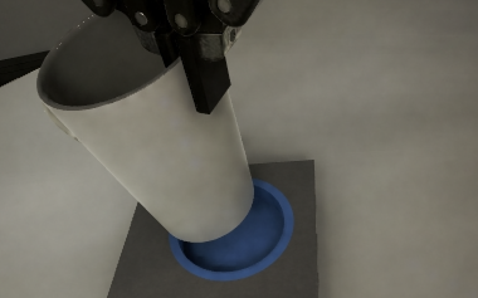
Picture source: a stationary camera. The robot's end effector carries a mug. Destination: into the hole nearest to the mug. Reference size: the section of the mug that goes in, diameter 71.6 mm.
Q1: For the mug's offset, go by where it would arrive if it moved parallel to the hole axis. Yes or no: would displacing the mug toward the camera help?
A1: Yes

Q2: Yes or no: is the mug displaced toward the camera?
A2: No
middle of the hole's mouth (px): (228, 223)
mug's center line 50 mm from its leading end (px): (179, 153)
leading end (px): (205, 199)
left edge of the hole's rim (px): (178, 242)

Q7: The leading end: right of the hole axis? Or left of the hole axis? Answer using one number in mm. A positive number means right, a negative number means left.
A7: -9.4

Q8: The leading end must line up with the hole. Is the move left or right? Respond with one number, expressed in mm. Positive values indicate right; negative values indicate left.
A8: 9.4
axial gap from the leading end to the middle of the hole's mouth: 13.0 mm
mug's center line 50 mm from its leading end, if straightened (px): (185, 147)

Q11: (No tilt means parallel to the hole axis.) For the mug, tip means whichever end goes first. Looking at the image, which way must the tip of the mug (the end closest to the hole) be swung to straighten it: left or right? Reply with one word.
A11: left

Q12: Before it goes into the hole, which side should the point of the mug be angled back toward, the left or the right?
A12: It should be angled back toward the left.

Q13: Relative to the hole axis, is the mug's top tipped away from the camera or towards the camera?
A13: towards

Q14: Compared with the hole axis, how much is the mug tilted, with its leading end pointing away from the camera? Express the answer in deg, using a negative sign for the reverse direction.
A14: 3
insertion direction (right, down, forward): [0.26, 0.63, 0.74]
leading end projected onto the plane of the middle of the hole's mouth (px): (209, 210)
